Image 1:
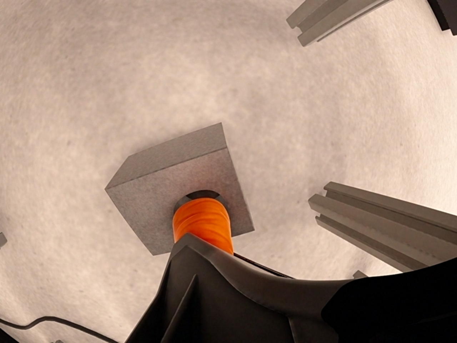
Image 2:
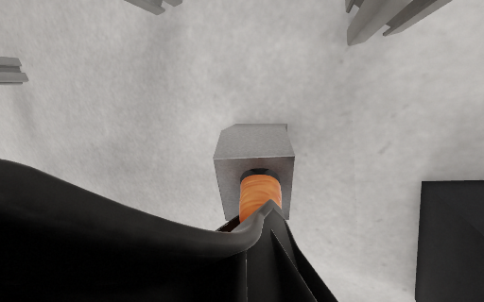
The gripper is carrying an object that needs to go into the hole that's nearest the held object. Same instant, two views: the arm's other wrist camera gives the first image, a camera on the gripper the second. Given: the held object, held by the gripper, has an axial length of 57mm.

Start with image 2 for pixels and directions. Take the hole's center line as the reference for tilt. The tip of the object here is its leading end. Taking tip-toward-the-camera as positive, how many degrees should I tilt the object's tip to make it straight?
4 degrees
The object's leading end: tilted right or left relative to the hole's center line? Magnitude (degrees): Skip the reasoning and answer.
2° right
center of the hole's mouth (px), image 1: [201, 213]
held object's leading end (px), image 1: [201, 220]
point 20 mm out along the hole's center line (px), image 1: [200, 238]
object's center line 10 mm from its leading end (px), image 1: [201, 232]
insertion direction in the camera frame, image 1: [-0.09, -0.47, 0.88]
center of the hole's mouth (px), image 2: [259, 183]
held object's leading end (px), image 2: [259, 188]
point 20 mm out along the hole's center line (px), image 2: [260, 203]
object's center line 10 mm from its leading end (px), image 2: [260, 198]
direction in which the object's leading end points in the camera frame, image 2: [0.08, -0.49, 0.87]
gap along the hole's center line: 5.8 mm
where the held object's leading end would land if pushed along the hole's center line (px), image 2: [259, 183]
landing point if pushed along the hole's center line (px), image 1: [201, 213]
